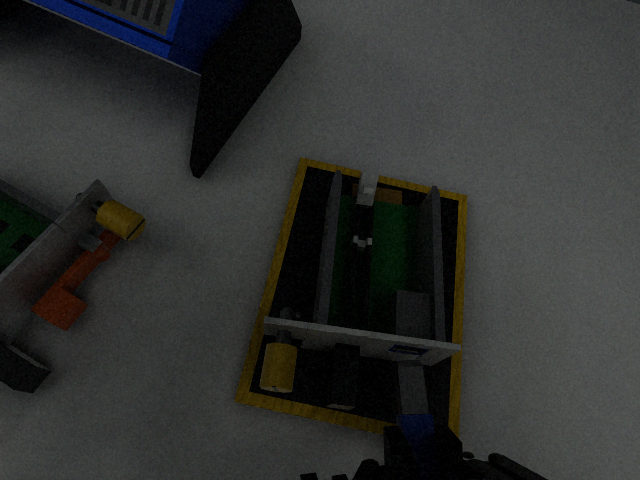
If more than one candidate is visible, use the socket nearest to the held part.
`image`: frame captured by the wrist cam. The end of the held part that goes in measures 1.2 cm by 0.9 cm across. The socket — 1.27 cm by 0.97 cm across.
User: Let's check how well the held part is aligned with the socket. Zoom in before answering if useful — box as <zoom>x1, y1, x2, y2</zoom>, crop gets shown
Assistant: <zoom>330, 280, 500, 450</zoom>
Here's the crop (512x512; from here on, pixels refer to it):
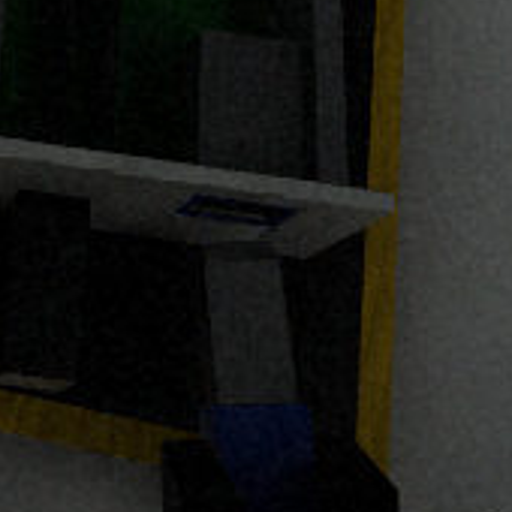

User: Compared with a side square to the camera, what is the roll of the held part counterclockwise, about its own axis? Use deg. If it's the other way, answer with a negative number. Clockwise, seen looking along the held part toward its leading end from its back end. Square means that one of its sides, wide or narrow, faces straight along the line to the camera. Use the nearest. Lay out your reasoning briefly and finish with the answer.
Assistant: Across its leading end, its midline runs from (197, 245) to (267, 243)
Square to the camera, that would run from (197, 247) to (268, 242)
So it's rolled about 13° clockwise
=> -13

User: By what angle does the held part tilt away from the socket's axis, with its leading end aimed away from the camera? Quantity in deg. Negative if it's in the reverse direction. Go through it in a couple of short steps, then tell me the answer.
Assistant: If it were straight, the held part would be seen about 77° from end-on
It's seen about 83° from end-on
Its back end leans 83 - 77 = 6° away from the camera, so its leading end points towards the camera
=> -6

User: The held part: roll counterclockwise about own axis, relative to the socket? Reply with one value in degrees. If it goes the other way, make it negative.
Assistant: 5

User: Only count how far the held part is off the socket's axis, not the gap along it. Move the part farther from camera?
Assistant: Yes

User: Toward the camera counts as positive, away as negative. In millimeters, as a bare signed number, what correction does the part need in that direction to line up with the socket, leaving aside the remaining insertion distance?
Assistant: -3.3

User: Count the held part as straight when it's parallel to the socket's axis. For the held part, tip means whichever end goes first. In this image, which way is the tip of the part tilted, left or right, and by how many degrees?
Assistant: Left, 7 degrees

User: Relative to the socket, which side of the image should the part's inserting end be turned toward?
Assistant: Right

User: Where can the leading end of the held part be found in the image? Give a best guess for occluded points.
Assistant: (232, 244)

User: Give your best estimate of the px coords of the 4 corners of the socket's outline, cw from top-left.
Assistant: (186, 213), (205, 198), (289, 210), (266, 224)

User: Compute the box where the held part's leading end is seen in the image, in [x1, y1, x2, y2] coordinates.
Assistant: [193, 240, 273, 249]

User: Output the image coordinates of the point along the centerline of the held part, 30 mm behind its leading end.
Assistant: (257, 457)

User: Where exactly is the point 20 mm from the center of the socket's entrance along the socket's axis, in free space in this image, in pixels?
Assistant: (236, 343)

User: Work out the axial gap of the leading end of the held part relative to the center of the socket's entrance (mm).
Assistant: 6.0 mm

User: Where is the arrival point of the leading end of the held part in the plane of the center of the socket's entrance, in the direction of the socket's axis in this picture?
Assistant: (233, 206)

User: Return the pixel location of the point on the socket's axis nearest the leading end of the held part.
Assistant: (236, 249)
